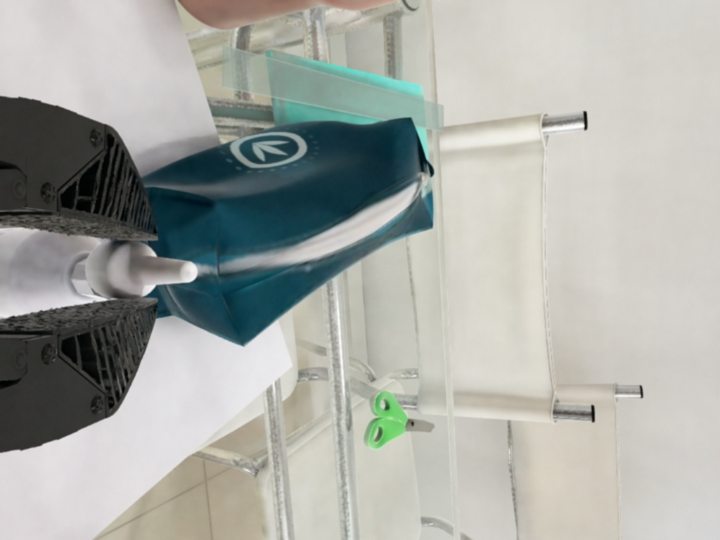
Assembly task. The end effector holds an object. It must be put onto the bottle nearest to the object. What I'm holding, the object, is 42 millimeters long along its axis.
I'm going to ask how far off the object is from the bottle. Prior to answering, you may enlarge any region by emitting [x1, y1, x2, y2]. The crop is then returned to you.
[50, 200, 250, 400]
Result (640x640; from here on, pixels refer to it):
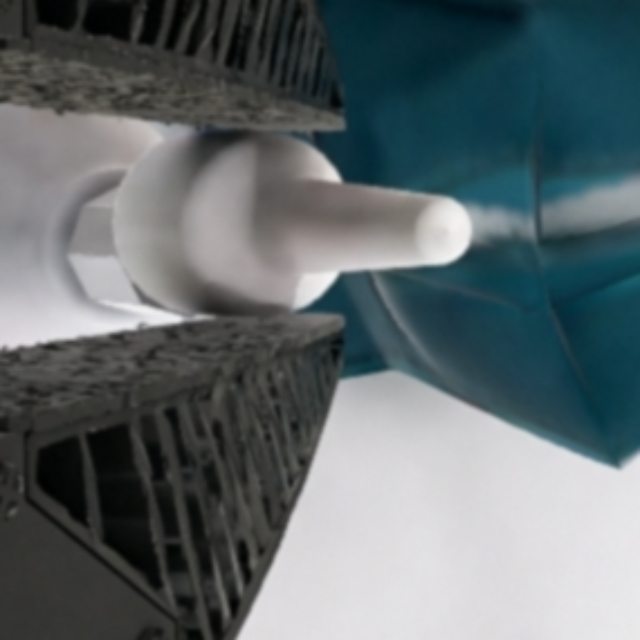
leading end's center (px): [198, 222]
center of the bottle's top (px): [185, 250]
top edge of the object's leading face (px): [204, 130]
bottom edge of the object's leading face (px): [193, 315]
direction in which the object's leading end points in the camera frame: [-0.80, -0.02, 0.60]
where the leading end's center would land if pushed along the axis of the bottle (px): [161, 220]
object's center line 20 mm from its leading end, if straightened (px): [306, 227]

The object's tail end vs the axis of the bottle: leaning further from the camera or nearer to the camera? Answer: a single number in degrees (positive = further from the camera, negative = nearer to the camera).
1

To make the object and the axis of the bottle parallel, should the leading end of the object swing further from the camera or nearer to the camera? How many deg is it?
1 degree further

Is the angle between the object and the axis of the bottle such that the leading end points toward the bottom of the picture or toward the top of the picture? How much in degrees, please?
0 degrees

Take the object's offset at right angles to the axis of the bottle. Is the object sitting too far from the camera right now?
No

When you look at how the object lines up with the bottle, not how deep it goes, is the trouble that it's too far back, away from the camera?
No
